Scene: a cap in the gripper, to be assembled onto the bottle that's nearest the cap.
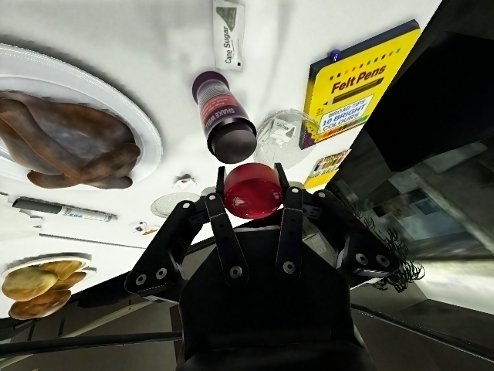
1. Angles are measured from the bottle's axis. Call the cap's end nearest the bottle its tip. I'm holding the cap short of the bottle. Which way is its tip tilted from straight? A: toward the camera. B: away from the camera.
B
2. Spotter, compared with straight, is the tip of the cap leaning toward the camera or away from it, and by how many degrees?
Away from the camera, 19.9°
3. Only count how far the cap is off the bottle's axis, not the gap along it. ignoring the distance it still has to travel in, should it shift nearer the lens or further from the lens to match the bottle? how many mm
nearer the lens, 15.5 mm
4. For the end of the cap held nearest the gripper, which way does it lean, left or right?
left
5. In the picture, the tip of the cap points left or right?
right
